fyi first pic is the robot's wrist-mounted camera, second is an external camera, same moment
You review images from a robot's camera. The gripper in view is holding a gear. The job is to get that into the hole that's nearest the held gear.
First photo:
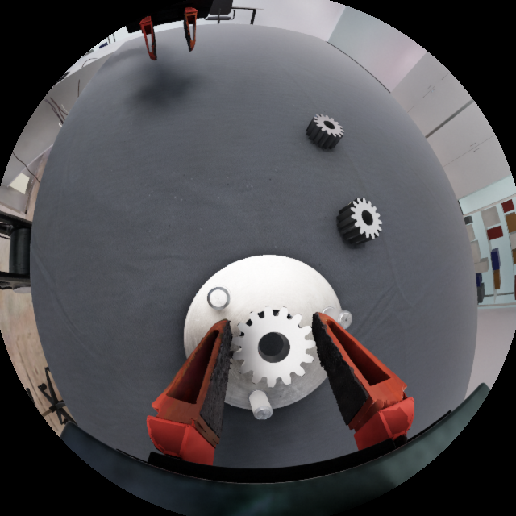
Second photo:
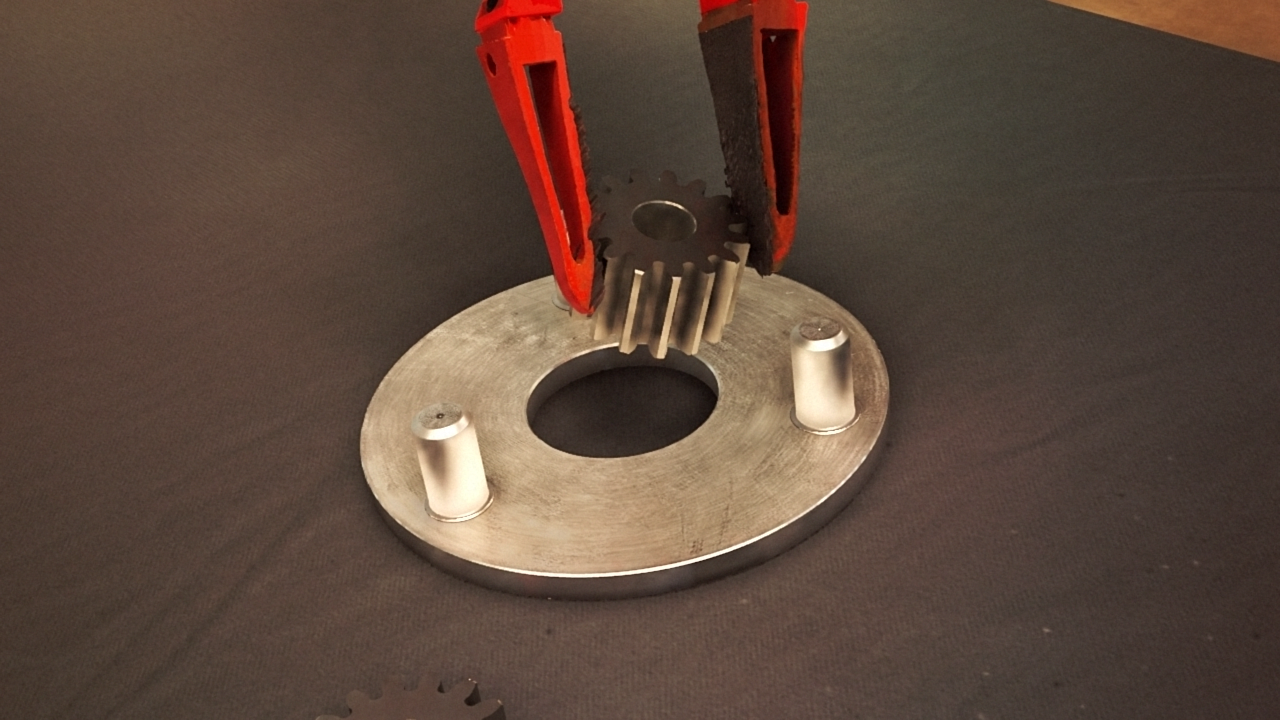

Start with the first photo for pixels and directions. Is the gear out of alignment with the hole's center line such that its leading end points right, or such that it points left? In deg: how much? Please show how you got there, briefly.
Leading end at (271, 344)
20 mm back along its center line: (273, 346)
If it were straight, that would be at (280, 354)
The difference has a component of 7.0 px left
At about 1.88 px/mm, that's 7.0 / 1.88 = 3.7 mm
Its tail end leans asin(3.7 / 20) = 11° that way, so its leading end points right
=> Right, 11 degrees
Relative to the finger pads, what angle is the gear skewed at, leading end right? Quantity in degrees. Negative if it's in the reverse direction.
0
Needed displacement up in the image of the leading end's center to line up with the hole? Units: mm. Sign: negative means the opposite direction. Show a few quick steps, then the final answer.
Leading end at (271, 344), hole at (271, 341)
Gap along the axis ≈ 30.2 mm
Pushed straight in, it lands at (261, 333)
Its miss has a component of 8.5 px up in the image
Scale that way ≈ 1.2 px/mm
Offset = 8.5 / 1.2 = 7.1 mm
=> -7.1
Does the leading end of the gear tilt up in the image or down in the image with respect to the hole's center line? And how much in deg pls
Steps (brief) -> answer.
Leading end at (271, 344)
20 mm back along its center line: (273, 346)
If it were straight, that would be at (280, 354)
The difference has a component of 8.2 px up in the image
At about 1.76 px/mm, that's 8.2 / 1.76 = 4.7 mm
Its tail end leans asin(4.7 / 20) = 14° that way, so its leading end points down in the image
=> Down, 14 degrees
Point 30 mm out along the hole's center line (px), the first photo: (283, 353)
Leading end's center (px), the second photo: (647, 301)
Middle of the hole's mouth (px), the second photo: (621, 397)
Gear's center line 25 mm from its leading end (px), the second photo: (663, 222)
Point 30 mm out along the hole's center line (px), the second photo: (606, 300)
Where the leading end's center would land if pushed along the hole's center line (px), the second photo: (661, 400)
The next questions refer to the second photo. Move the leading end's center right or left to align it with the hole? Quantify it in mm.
Left, 10.0 mm
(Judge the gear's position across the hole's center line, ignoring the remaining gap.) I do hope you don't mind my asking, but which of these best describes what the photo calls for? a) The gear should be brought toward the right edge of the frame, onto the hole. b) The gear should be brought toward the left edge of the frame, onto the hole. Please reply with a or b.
b
